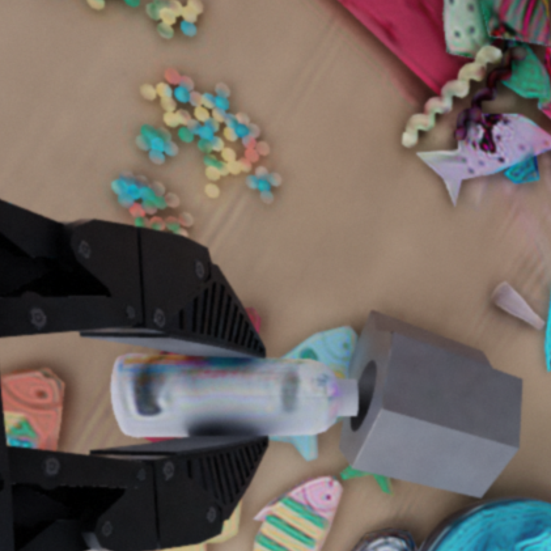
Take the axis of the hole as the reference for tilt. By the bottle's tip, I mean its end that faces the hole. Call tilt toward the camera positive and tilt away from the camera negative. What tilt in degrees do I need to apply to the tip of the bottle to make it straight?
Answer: -4.8°
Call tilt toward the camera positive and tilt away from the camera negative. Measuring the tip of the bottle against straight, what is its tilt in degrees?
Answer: +4.8°
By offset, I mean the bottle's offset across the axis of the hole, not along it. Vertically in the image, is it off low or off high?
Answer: Low
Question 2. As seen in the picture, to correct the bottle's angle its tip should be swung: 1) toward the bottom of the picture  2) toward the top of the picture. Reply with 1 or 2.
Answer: 1
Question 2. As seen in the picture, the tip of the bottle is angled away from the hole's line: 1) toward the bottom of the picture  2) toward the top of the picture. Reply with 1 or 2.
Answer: 2
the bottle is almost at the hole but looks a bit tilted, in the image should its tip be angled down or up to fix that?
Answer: its tip should be angled down.
